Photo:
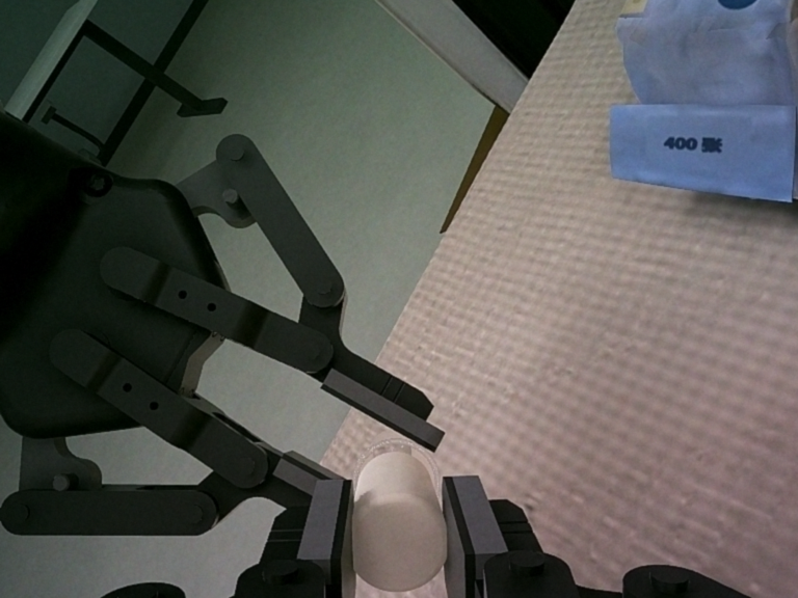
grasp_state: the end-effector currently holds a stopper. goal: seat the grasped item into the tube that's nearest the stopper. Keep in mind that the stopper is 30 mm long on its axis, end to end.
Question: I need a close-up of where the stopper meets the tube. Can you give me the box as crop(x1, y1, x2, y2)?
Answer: crop(300, 418, 480, 598)
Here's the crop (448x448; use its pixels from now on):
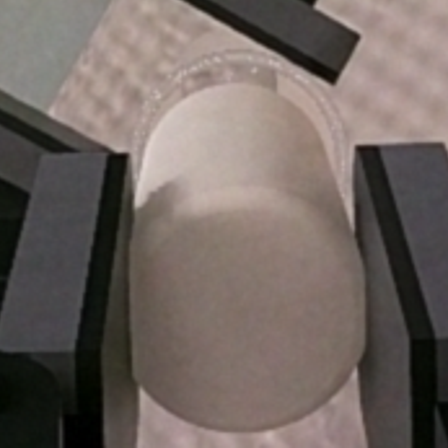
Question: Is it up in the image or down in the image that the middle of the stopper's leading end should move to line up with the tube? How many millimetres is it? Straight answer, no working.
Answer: 0 mm
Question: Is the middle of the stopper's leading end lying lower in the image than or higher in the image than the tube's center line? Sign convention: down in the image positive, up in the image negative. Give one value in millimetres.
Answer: 0
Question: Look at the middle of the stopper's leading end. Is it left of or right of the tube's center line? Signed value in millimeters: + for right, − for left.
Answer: 0
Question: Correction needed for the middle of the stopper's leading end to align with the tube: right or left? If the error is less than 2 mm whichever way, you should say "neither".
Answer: neither
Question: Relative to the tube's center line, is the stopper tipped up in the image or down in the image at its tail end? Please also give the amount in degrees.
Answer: down, 17°
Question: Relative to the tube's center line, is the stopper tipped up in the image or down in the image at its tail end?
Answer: down
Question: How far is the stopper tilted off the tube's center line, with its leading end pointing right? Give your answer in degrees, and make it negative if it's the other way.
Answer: -1
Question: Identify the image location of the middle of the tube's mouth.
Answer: (239, 163)
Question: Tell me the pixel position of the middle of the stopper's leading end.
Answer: (235, 168)
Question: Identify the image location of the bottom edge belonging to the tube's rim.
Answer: (239, 263)
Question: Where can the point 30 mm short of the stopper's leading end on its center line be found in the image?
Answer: (242, 317)
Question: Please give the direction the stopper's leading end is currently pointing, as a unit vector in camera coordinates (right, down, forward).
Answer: [-0.02, -0.14, 0.99]
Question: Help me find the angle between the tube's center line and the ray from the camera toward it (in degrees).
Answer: 4°
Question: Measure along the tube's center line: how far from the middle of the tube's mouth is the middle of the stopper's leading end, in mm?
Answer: Can't tell exactly when looking along the axis: roughly 1 to 21 mm. A look from the side would settle it.
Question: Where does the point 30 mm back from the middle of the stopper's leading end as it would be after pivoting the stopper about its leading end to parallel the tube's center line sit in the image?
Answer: (237, 200)
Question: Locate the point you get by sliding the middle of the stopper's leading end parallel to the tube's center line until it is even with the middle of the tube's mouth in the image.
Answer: (234, 163)
